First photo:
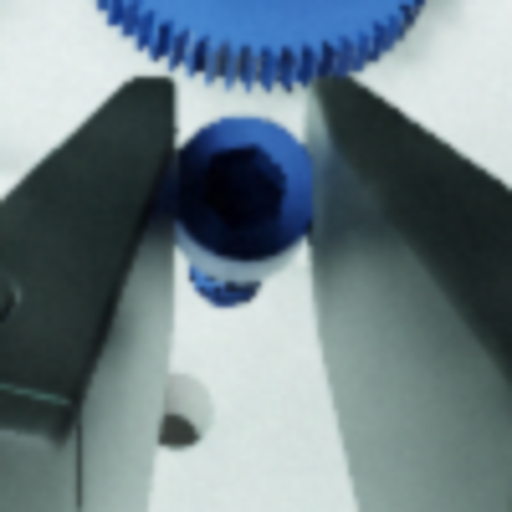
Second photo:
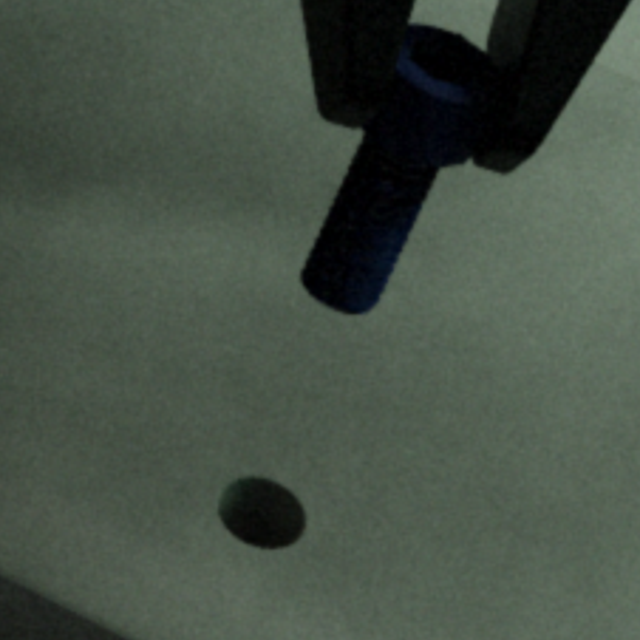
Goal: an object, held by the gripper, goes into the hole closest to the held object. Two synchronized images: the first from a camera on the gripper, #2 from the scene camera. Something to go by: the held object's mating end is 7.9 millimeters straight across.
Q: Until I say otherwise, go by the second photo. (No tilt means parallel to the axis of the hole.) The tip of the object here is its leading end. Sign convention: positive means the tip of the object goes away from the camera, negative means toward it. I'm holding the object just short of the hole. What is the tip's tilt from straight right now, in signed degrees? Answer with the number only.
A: -12.6

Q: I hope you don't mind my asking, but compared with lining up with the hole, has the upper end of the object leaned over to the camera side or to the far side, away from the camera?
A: Far side

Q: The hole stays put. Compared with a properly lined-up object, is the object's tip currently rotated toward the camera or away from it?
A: The tip is rotated 12.6° toward the camera.

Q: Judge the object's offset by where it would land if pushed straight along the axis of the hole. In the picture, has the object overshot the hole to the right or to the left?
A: It has overshot to the left.

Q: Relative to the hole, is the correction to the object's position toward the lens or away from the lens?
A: Away from the lens

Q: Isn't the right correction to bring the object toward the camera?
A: No
